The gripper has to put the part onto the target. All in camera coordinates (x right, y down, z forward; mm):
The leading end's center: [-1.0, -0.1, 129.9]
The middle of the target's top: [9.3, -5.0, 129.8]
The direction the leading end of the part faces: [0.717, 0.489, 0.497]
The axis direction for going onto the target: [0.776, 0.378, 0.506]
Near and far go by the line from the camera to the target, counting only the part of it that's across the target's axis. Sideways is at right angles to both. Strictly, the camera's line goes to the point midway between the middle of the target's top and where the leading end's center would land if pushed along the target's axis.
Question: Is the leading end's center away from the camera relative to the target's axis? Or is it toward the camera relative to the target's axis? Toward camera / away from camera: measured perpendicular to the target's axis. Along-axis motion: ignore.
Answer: Away
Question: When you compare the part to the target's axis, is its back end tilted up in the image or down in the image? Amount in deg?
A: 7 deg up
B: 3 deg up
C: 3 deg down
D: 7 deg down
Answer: A
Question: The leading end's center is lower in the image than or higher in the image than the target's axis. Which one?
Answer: Lower
